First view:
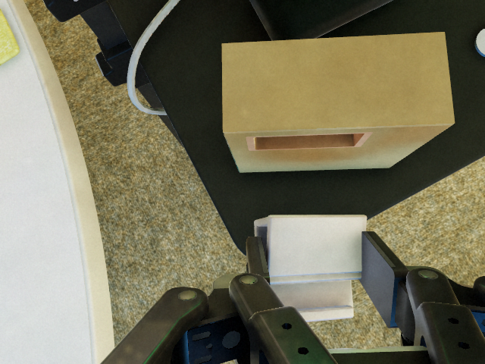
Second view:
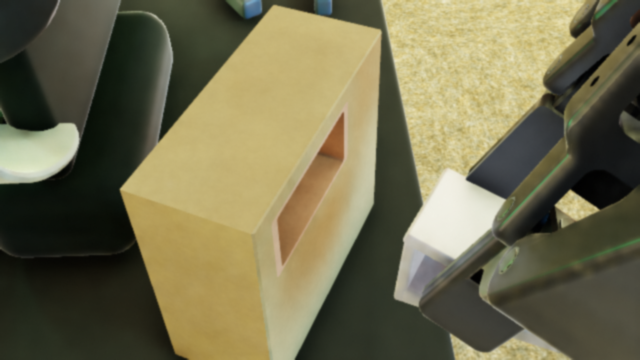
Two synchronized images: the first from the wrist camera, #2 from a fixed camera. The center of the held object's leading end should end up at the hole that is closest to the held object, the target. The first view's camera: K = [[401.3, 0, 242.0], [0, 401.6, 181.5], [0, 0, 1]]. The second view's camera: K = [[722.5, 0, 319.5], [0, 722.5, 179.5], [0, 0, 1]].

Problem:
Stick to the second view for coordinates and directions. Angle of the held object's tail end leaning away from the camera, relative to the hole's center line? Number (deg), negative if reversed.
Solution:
0
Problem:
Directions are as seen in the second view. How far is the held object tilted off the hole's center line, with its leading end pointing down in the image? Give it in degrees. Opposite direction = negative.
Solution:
1
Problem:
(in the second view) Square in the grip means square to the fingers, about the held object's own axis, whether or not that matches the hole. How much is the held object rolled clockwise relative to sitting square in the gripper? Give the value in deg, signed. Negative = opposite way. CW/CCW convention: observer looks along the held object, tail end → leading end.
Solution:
16
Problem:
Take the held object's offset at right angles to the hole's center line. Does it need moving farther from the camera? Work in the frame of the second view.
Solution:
No.
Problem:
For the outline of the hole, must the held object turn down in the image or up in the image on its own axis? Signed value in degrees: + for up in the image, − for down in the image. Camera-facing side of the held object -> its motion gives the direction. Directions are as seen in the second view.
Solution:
-21
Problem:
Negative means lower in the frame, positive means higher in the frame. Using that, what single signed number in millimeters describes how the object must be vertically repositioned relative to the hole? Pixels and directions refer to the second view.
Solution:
+2 mm
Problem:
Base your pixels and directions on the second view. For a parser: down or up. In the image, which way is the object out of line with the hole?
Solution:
down
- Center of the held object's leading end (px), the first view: (309,216)
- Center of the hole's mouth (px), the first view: (306,142)
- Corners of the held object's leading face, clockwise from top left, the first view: (253,219), (269,214), (367,214), (342,218)
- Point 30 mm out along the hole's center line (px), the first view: (309,213)
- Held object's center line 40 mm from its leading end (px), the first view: (315,316)
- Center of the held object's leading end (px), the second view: (419,227)
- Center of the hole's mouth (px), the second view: (313,186)
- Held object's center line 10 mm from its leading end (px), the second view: (455,238)
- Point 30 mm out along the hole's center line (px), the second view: (416,218)
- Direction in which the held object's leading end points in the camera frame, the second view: [-0.92, -0.27, 0.28]
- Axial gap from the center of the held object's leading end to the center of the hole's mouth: 31 mm
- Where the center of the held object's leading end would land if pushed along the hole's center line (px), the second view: (314,195)
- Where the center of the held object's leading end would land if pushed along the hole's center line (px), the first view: (306,144)
